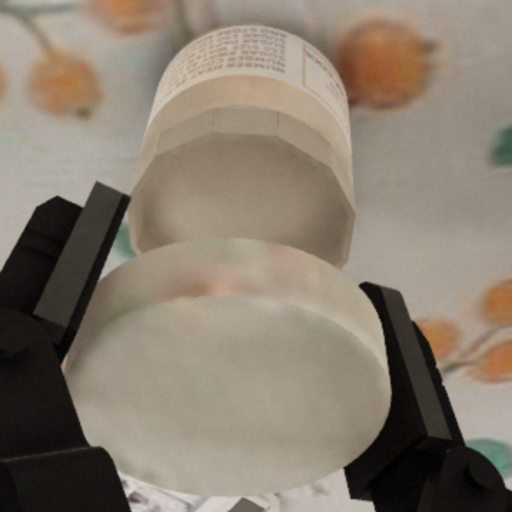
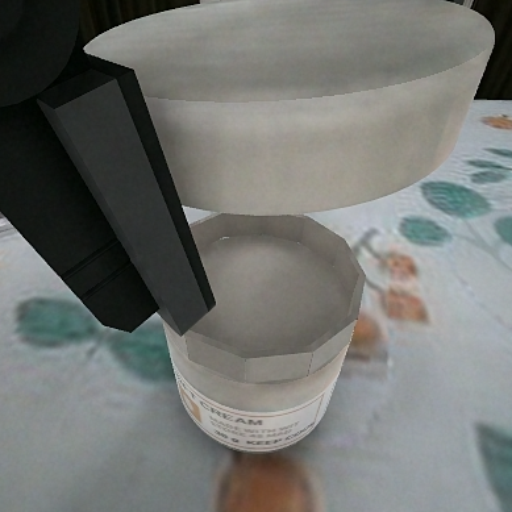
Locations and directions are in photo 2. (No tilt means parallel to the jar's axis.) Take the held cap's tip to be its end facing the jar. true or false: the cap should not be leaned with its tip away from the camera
true
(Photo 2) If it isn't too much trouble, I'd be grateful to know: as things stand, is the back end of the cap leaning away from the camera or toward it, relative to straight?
Toward
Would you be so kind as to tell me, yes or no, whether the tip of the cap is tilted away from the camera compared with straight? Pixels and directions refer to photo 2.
Yes
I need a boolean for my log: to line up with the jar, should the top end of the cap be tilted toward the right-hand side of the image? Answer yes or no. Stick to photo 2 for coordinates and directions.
yes
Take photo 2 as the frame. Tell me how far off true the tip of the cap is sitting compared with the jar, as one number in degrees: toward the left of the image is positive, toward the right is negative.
-2.3°
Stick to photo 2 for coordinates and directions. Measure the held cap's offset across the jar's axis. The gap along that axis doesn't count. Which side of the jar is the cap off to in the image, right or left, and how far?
Right, 1 mm
